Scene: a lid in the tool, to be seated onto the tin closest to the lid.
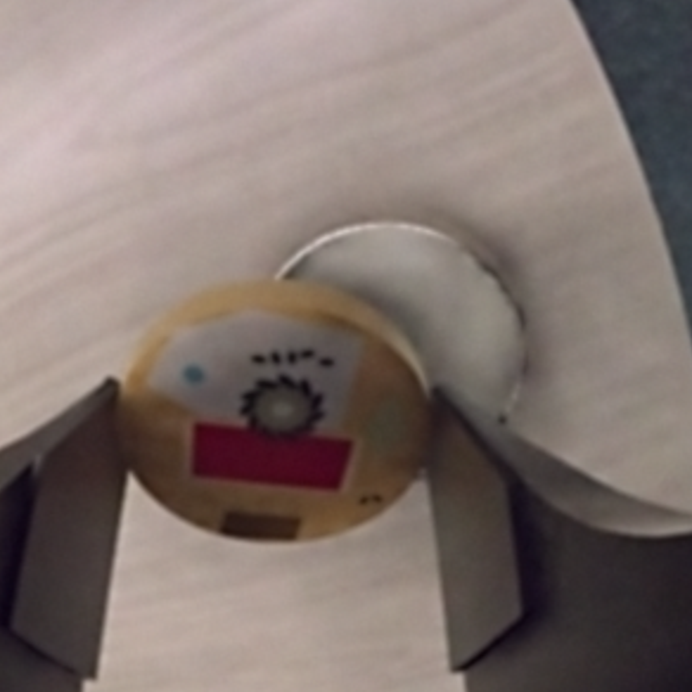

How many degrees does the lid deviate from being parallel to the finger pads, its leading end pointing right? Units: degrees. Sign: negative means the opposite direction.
0

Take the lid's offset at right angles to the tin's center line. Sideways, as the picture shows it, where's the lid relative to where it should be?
Too far left

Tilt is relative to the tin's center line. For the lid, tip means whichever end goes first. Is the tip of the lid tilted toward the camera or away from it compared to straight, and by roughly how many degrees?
Toward the camera, 12°

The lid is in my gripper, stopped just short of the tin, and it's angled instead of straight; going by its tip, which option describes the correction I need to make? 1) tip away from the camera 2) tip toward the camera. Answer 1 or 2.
1

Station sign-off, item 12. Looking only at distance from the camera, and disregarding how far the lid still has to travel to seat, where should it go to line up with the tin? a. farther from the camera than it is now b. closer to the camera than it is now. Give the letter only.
b

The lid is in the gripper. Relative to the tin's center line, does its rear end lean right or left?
right

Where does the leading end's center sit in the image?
(274, 416)

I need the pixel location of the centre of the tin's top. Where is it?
(386, 363)

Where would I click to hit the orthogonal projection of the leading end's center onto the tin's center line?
(385, 384)

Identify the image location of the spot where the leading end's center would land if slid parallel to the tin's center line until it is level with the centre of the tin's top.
(283, 393)
